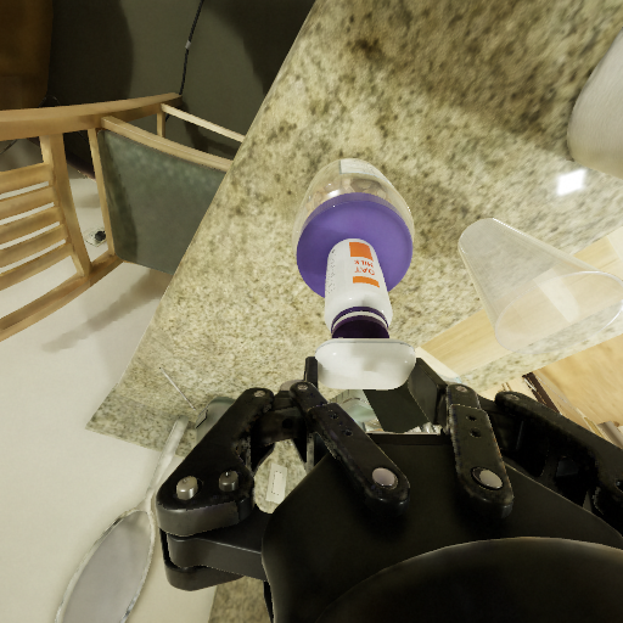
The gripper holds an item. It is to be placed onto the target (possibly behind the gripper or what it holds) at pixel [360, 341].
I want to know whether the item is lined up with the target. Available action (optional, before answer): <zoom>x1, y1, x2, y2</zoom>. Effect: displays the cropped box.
<zoom>320, 280, 460, 420</zoom>
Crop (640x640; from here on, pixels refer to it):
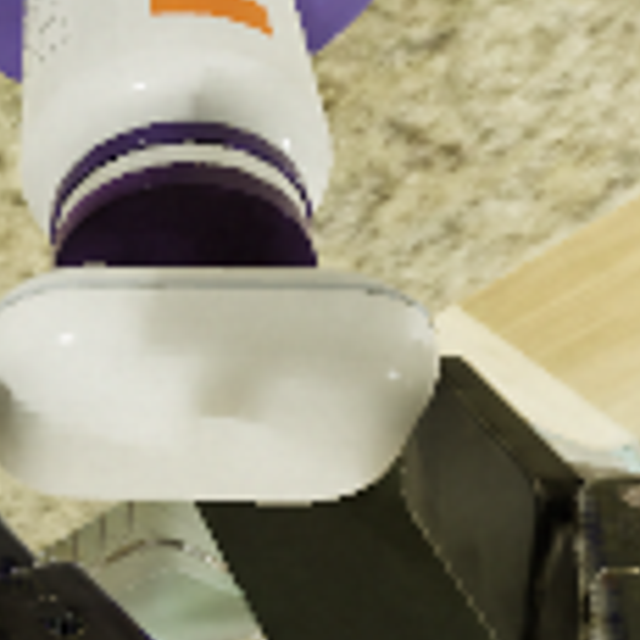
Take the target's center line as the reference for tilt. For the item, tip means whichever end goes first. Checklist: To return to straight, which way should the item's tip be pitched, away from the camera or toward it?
The tip should be pitched 9° away from the camera.
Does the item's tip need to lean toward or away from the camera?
It needs to lean away from the camera.
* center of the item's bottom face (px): (189, 331)
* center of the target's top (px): (183, 281)
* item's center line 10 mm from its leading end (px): (196, 395)
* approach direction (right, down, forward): [0.06, -0.65, 0.76]
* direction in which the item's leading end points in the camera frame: [0.03, -0.76, 0.65]
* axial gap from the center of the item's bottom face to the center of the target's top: 9.6 mm
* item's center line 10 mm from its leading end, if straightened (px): (196, 389)
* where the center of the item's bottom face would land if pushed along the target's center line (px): (184, 281)
